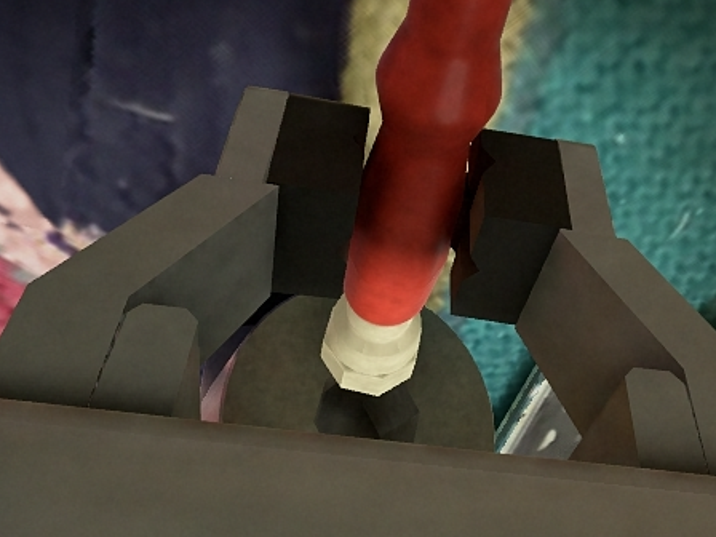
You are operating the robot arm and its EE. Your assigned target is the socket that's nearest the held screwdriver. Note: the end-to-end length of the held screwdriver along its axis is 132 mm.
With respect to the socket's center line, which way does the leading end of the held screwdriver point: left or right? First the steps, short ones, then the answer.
Leading end at [368, 352]
50 mm back along its center line: [422, 146]
If it were straight, that would be at [525, 216]
The difference has a component of 96.4 px left
At about 7.99 px/mm, that's 96.4 / 7.99 = 12.1 mm
Its rear end leans asin(12.1 / 50) = 14° that way, so its leading end points right
Answer: Right
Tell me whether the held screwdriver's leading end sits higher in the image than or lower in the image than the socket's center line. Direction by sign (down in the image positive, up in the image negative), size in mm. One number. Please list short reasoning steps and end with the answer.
Leading end at [368, 352], socket at [368, 416]
Gap along the axis ≈ 7.9 mm
Pushed straight in, it lands at [352, 366]
Its miss has a component of 47.6 px up in the image
Scale that way ≈ 5.83 px/mm
Offset = 47.6 / 5.83 = 8.2 mm
Answer: -8.2
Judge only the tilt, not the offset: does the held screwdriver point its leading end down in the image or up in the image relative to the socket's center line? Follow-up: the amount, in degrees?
Down, 9°
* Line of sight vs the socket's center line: 25°
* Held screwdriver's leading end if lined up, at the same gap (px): [386, 404]
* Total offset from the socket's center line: 8.9 mm
